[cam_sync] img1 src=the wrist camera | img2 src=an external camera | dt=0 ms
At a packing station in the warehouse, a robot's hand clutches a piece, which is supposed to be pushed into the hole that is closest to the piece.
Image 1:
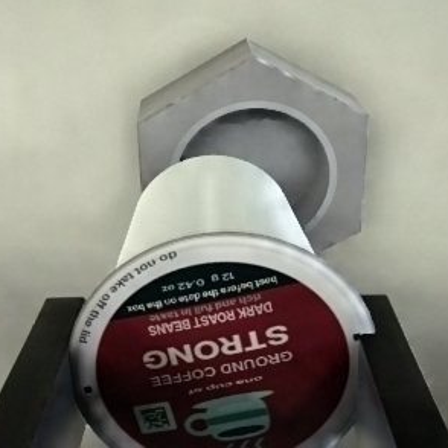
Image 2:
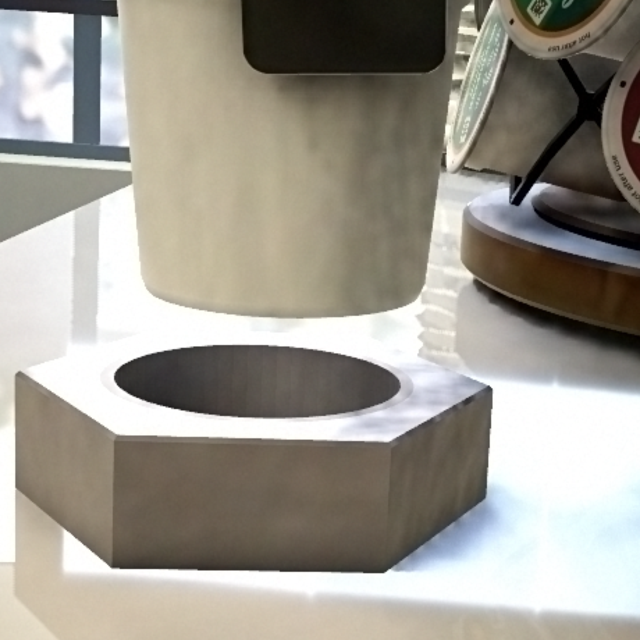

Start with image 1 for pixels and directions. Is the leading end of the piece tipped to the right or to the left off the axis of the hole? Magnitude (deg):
0°
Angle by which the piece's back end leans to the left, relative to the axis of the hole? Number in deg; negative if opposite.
0
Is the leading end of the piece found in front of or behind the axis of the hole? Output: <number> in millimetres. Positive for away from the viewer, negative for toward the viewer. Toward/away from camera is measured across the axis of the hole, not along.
+1.4
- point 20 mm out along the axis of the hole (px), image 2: (264, 236)
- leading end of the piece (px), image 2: (283, 291)
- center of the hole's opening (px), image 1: (252, 180)
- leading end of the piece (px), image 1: (211, 223)
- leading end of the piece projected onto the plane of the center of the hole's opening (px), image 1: (208, 191)
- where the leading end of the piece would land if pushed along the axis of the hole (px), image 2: (279, 400)
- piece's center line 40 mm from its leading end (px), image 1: (221, 350)
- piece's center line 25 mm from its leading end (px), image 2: (288, 98)
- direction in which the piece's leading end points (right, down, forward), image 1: [0.01, -0.31, 0.95]
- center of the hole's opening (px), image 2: (259, 378)
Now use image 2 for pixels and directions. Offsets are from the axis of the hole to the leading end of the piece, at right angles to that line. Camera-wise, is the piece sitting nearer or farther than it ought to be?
nearer
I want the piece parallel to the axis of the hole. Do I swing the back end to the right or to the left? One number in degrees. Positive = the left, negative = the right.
-1
